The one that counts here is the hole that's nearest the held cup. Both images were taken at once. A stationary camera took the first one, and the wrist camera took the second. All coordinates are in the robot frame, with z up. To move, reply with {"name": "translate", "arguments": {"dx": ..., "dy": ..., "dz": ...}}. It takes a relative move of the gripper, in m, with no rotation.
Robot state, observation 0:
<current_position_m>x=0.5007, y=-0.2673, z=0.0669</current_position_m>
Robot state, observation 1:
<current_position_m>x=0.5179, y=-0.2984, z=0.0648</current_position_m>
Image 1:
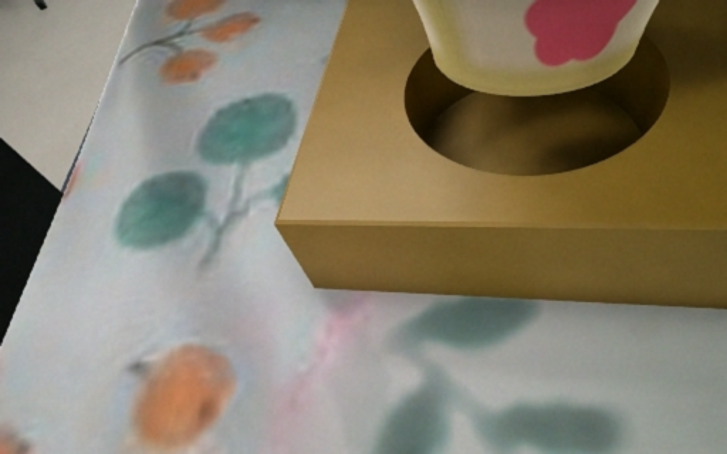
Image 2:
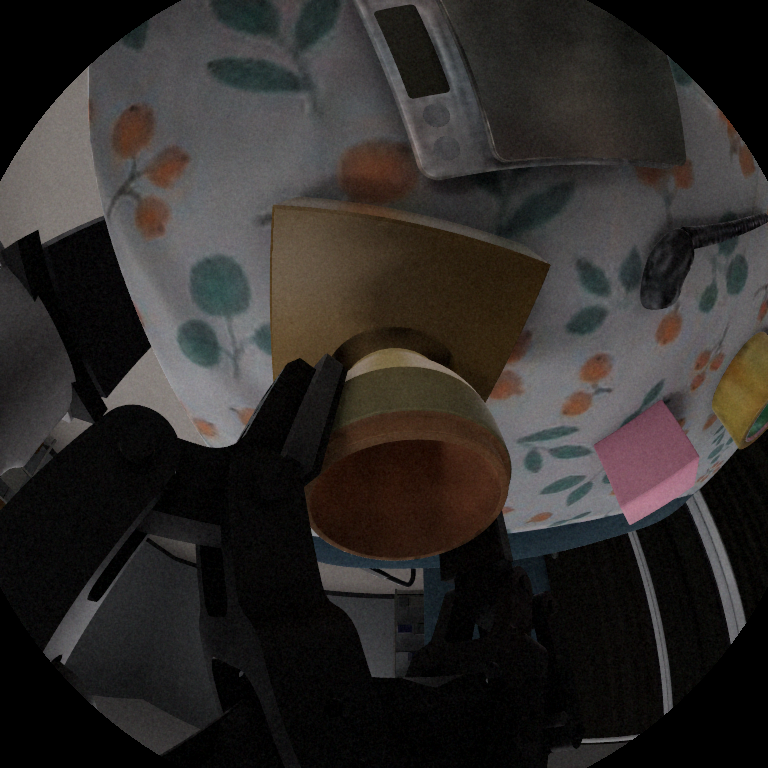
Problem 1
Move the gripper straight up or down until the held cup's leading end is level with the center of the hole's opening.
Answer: {"name": "translate", "arguments": {"dx": 0.0000, "dy": 0.0000, "dz": -0.0070}}
